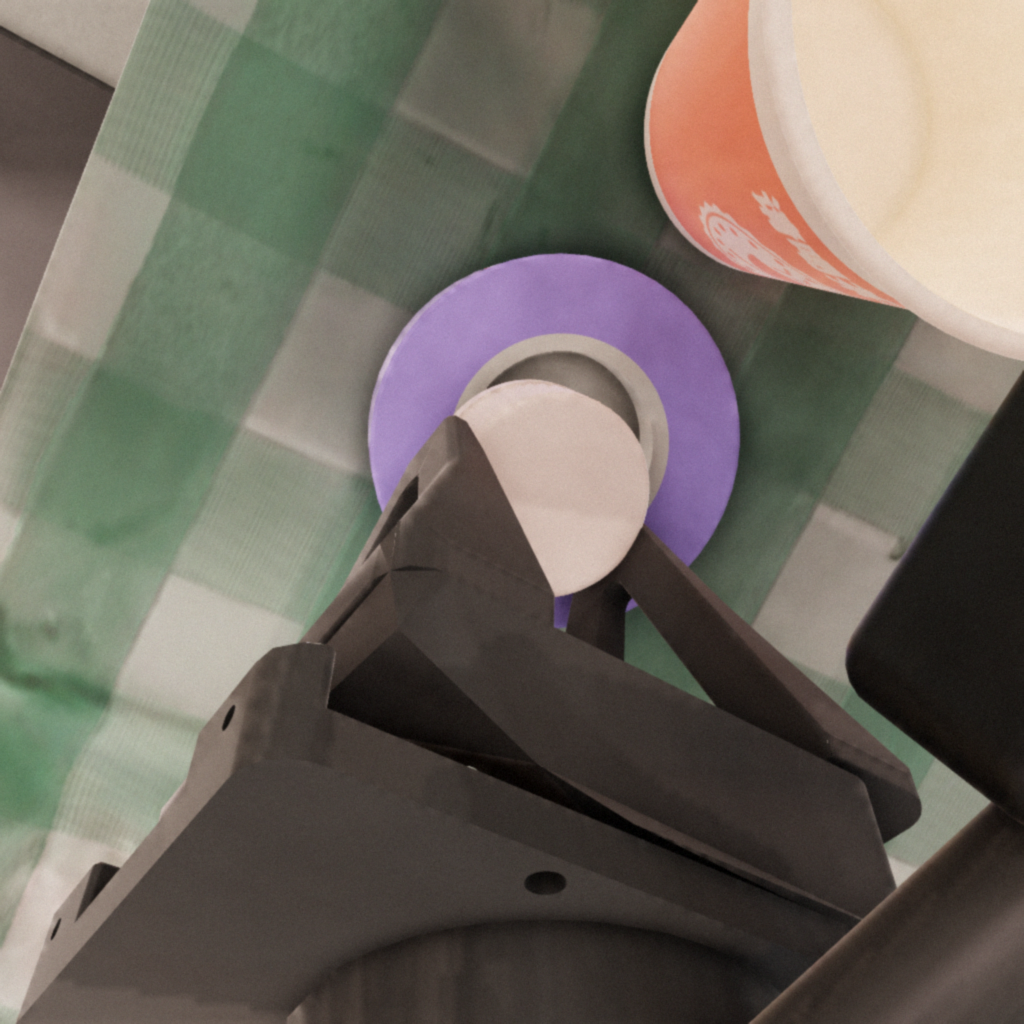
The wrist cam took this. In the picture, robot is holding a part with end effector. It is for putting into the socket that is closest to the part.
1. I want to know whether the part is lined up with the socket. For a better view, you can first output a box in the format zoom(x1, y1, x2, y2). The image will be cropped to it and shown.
zoom(240, 200, 720, 680)
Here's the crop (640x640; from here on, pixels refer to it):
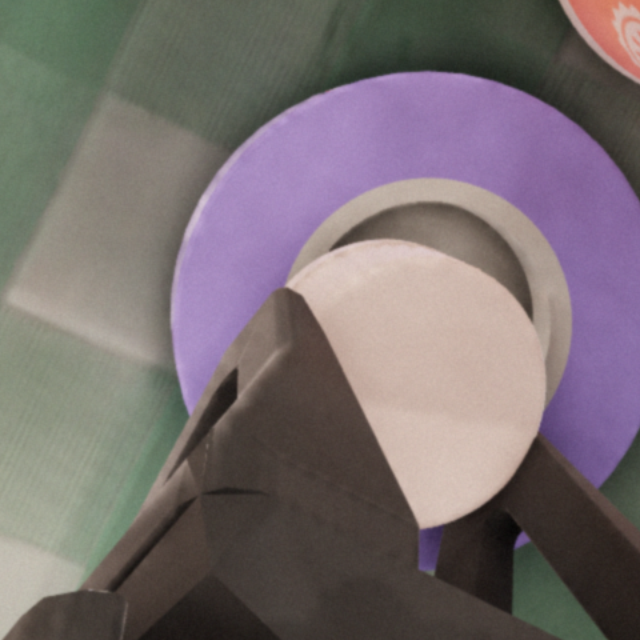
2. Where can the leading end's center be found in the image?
(380, 373)
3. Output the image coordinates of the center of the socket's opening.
(427, 329)
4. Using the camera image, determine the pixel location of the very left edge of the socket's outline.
(300, 332)
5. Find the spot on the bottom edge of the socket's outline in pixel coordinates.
(426, 454)
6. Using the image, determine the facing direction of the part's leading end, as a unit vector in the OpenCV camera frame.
[-0.30, -0.22, 0.93]
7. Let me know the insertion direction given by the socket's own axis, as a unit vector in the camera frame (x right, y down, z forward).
[-0.15, -0.18, 0.97]
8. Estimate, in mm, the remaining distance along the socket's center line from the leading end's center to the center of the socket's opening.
Unclear from nearly end-on: about 5 to 28 mm. A side view would settle it.
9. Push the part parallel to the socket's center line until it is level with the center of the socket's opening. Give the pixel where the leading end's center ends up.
(363, 358)
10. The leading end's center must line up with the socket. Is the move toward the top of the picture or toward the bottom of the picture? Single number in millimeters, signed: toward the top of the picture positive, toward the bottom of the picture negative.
4
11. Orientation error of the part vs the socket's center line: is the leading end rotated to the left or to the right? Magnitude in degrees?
Left, 9 degrees
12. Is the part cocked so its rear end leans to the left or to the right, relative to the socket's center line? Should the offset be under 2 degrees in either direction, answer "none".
Right
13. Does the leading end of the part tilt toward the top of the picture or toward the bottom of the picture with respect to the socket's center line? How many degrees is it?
Up, 2 degrees
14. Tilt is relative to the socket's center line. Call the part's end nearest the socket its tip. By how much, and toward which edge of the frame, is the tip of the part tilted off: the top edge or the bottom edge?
2° toward the top edge
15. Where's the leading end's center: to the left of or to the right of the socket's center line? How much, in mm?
Left, 10 mm
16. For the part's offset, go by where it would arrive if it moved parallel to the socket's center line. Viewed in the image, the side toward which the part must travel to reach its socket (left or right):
Right
